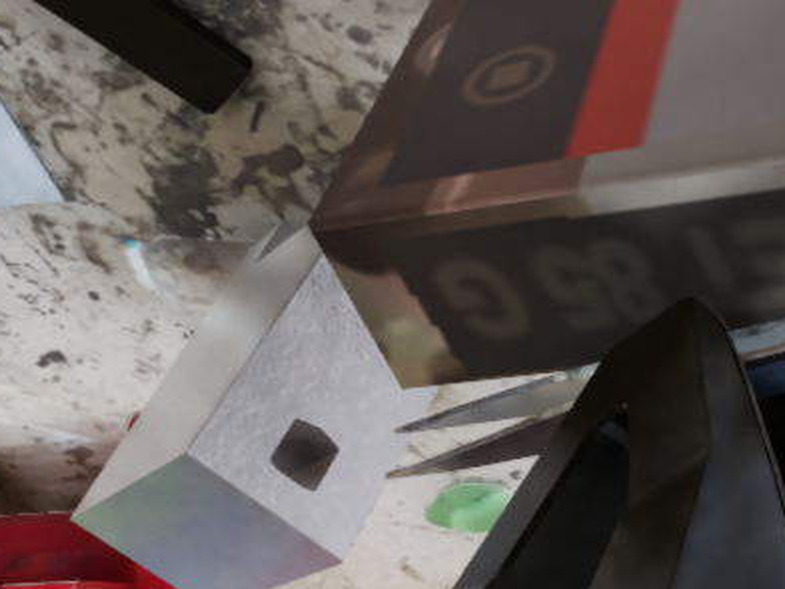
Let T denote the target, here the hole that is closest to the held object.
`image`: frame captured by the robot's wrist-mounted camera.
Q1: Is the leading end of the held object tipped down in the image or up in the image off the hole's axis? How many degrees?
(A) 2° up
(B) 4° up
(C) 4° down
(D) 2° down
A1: B
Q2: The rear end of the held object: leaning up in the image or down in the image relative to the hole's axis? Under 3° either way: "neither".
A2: down
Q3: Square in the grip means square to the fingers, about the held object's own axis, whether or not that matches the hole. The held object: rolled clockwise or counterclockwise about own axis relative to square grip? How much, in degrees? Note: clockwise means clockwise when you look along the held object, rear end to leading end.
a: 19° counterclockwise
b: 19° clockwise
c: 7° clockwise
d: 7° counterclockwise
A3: a
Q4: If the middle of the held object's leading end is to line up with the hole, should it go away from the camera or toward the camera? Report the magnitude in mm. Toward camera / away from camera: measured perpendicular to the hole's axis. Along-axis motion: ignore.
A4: 3.3 mm toward
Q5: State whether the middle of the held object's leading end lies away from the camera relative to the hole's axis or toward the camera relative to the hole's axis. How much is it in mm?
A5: 3.3 mm away
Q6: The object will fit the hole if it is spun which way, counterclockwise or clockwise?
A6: clockwise
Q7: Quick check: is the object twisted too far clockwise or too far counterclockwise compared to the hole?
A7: counterclockwise
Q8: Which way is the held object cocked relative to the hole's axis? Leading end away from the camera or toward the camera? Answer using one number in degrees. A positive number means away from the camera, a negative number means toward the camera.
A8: 7
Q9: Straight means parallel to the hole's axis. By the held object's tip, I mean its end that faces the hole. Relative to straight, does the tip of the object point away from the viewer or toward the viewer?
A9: away
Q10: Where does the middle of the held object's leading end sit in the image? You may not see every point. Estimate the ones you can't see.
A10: (391, 453)
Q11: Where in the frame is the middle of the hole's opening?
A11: (306, 453)
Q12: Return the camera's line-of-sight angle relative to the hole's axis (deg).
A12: 28
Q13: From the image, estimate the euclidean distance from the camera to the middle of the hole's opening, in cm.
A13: 22.8 cm
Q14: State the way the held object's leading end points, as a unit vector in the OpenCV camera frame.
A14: [-0.59, 0.25, 0.77]
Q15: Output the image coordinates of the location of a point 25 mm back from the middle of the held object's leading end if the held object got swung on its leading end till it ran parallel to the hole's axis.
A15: (478, 414)
